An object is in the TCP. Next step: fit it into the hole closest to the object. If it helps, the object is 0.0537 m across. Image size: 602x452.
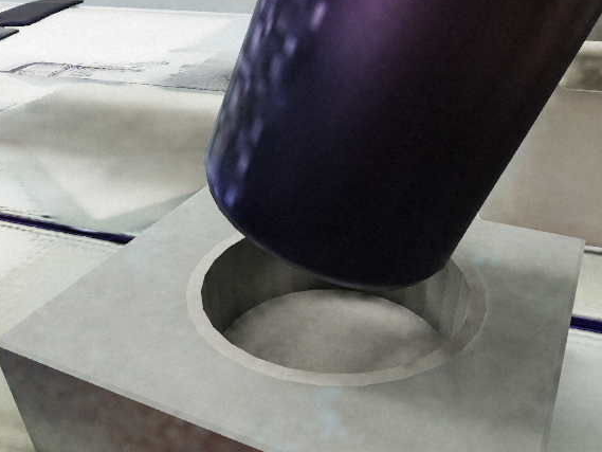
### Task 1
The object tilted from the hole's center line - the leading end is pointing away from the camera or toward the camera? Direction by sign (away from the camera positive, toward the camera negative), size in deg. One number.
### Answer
2

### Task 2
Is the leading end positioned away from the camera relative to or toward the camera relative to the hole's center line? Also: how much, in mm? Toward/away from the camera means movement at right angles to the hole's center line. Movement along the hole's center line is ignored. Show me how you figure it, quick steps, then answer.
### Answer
Leading end at (323, 209), hole at (333, 282)
Gap along the axis ≈ 17.9 mm
Pushed straight in, it lands at (322, 280)
Its miss has a component of 1.3 px away from the camera
Scale that way ≈ 2.5 px/mm
Offset = 1.3 / 2.5 = 0.5 mm
Answer: away, 0.5 mm

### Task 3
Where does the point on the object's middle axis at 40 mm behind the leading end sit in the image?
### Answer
(416, 14)

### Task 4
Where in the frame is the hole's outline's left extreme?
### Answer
(202, 279)

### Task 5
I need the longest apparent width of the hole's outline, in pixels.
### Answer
269 px

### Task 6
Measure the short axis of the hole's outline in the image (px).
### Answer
154 px

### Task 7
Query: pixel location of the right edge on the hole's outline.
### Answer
(469, 285)

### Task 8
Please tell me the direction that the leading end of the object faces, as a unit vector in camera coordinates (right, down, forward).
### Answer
[-0.35, 0.72, 0.60]
